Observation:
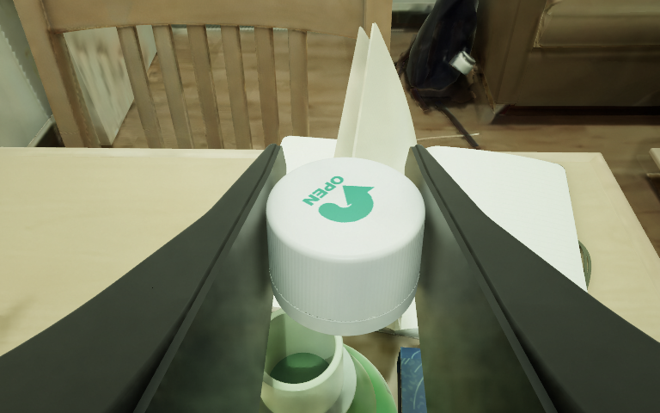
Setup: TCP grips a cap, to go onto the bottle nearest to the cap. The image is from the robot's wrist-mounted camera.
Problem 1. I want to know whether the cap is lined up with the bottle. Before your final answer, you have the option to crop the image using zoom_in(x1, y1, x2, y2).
zoom_in(120, 43, 490, 413)
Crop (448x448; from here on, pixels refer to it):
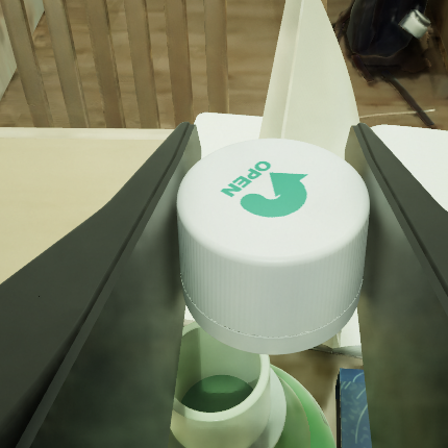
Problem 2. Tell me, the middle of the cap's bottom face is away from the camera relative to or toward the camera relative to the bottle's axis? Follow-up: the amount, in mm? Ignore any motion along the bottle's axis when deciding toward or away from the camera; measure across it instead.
toward, 3 mm
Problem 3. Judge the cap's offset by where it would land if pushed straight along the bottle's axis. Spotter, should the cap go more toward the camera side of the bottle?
No
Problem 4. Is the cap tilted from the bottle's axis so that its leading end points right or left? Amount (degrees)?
left, 1 degree
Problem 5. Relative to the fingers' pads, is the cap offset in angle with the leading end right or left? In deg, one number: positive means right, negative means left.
0
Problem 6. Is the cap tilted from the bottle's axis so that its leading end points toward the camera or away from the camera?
toward
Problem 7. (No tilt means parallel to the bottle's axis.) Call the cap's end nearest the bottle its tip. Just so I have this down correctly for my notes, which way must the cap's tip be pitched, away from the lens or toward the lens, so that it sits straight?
Away
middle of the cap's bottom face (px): (271, 280)
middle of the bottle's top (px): (213, 365)
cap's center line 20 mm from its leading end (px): (272, 193)
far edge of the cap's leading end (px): (263, 220)
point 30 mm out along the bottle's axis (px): (201, 284)
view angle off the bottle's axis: 29 degrees
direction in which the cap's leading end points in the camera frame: [0.01, 0.76, 0.65]
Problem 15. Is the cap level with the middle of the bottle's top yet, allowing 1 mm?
no
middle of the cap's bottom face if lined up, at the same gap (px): (199, 270)
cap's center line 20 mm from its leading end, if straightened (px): (271, 200)
